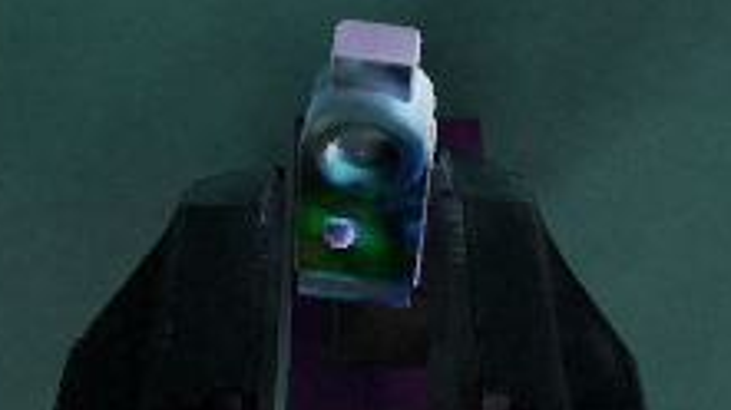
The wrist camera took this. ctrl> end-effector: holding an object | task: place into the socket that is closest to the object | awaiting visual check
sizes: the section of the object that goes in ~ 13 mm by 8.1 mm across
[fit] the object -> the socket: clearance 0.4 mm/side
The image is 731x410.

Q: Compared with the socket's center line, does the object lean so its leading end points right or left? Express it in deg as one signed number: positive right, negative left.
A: -1.1

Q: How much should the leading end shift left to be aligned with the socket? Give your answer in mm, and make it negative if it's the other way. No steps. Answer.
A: -4.6

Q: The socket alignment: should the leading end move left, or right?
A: right

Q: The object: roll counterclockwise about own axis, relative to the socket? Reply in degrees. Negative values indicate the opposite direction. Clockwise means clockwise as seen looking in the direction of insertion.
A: -7.7

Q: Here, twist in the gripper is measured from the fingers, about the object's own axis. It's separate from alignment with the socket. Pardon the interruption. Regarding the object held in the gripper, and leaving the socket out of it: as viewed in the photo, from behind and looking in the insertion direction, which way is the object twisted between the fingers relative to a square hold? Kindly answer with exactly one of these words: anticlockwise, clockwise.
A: clockwise

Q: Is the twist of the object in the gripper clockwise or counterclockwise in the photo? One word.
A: clockwise

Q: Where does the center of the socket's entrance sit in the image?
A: (396, 327)

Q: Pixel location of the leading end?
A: (357, 271)

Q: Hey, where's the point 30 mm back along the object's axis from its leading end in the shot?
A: (373, 71)

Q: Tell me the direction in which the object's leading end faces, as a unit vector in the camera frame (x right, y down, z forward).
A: [-0.04, 0.76, 0.65]

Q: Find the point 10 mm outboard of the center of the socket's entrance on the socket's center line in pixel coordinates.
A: (401, 269)

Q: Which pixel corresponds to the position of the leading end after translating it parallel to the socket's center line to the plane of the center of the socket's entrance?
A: (354, 327)

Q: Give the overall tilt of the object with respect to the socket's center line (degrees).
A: 1.3 degrees
